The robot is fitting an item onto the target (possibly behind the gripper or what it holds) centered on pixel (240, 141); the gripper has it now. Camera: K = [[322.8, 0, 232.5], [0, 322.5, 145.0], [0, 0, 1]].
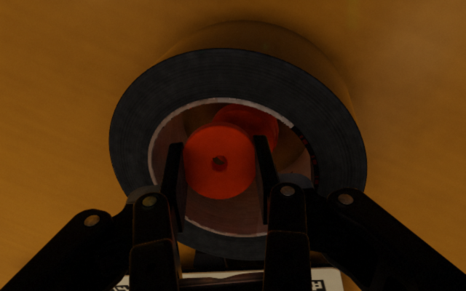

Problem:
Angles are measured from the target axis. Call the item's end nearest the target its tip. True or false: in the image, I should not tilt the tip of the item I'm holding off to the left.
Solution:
True

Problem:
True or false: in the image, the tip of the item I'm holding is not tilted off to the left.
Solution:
False

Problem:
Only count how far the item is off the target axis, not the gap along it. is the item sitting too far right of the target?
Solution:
no

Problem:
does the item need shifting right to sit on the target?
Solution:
yes

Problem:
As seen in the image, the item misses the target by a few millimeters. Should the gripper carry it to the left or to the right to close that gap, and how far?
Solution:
To the right, 7 mm

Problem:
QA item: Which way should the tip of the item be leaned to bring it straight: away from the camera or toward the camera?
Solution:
The tip should be leaned 20° toward the camera.
